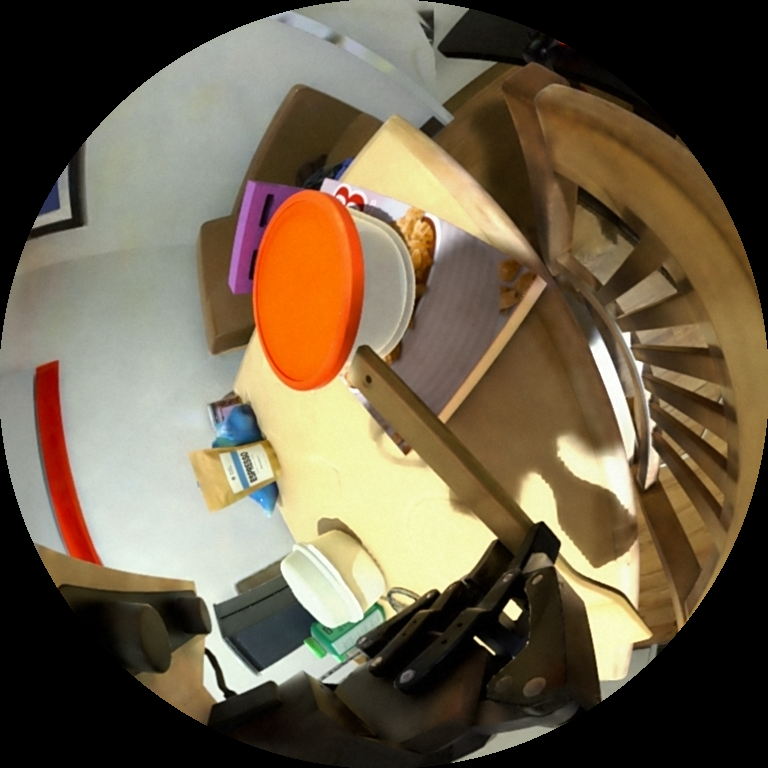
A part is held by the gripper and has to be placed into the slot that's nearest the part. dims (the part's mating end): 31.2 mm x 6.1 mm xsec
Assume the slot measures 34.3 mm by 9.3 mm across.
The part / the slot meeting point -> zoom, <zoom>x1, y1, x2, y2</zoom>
<zoom>140, 130, 470, 460</zoom>
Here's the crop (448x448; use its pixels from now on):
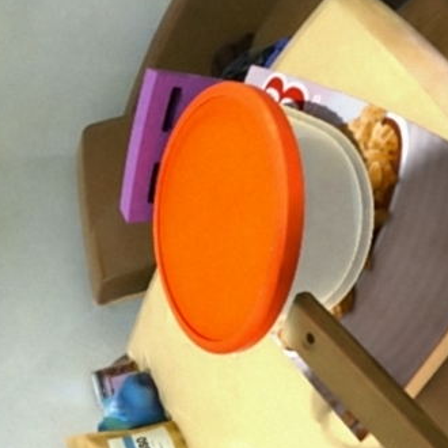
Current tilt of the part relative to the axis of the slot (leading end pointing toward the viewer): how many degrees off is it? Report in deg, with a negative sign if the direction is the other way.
2
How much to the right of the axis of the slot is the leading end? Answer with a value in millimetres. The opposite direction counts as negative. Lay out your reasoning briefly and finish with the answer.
Leading end at [292, 312], slot at [155, 183]
Gap along the axis ≈ 164.7 mm
Pushed straight in, it lands at [175, 174]
Its miss has a component of 20.8 px to the right
Scale that way ≈ 1.32 px/mm
Offset = 20.8 / 1.32 = 15.8 mm
Answer: 15.8
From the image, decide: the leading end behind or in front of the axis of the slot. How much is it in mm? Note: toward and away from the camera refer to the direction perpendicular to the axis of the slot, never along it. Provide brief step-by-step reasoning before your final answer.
Leading end at [292, 312], slot at [155, 183]
Gap along the axis ≈ 164.7 mm
Pushed straight in, it lands at [175, 174]
Its miss has a component of 5.6 px away from the viewer
Scale that way ≈ 1.07 px/mm
Offset = 5.6 / 1.07 = 5.2 mm
Answer: Behind, 5.2 mm
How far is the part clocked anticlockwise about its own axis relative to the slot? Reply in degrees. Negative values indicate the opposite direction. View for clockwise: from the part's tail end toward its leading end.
3
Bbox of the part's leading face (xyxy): [279, 288, 305, 335]
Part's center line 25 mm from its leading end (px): [324, 348]
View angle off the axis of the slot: 30°
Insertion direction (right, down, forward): [-0.61, -0.69, 0.39]
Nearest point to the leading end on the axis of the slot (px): [262, 329]
